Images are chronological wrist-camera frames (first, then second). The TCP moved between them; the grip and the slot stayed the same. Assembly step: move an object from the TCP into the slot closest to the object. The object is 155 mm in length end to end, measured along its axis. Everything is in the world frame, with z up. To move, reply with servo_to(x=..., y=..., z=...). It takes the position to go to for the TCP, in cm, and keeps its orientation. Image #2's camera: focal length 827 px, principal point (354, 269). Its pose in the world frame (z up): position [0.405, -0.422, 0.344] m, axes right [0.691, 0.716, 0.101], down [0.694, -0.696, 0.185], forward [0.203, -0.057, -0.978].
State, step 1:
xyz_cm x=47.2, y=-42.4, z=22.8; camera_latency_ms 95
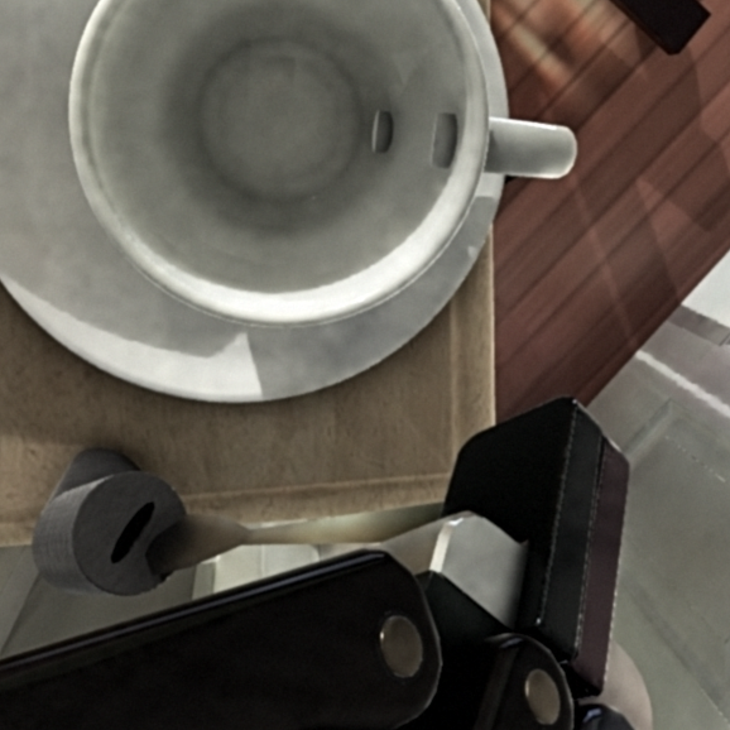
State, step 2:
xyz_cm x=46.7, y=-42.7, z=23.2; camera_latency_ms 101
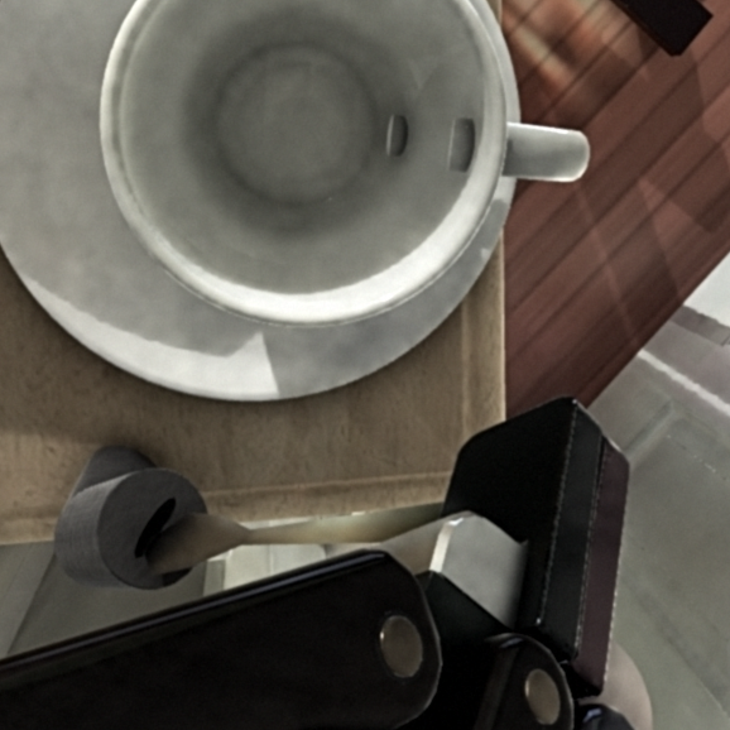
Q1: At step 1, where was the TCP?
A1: x=47.2, y=-42.4, z=22.8
